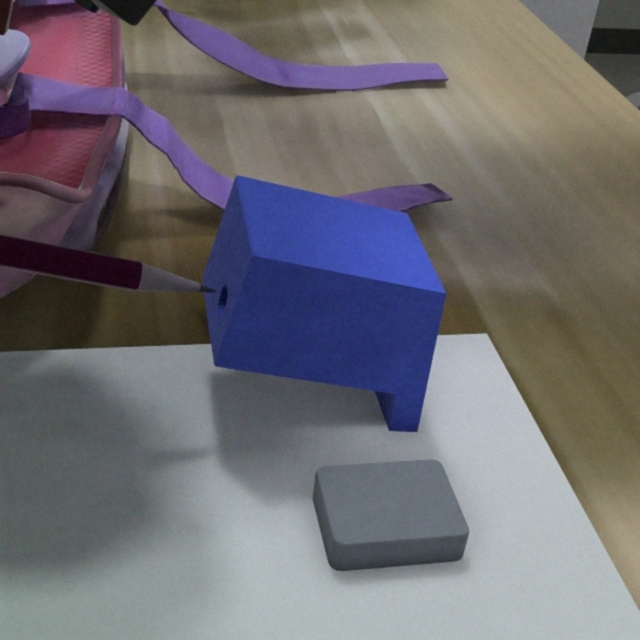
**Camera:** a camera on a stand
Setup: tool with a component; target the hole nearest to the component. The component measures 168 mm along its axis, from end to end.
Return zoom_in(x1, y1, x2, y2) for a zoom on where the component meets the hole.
zoom_in(110, 220, 270, 380)
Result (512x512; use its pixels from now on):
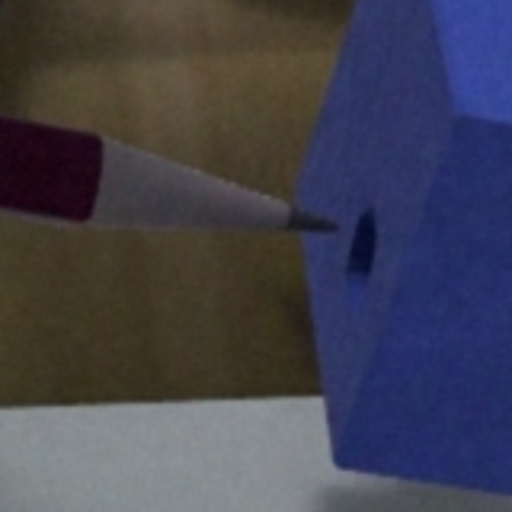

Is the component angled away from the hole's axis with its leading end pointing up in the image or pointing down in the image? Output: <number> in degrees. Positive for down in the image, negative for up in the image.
0

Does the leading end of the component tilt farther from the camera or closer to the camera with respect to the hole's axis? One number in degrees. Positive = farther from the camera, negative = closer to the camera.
1

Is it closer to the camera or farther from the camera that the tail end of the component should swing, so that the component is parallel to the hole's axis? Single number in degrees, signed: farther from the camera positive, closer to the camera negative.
1

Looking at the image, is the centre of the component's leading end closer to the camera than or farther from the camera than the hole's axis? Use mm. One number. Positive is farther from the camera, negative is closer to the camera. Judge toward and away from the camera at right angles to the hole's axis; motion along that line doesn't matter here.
-0.3
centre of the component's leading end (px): (336, 227)
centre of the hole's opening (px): (360, 258)
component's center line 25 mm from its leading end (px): (44, 172)
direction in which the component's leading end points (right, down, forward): [0.92, 0.17, 0.36]
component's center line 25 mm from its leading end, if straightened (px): (42, 174)
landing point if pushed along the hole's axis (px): (366, 233)
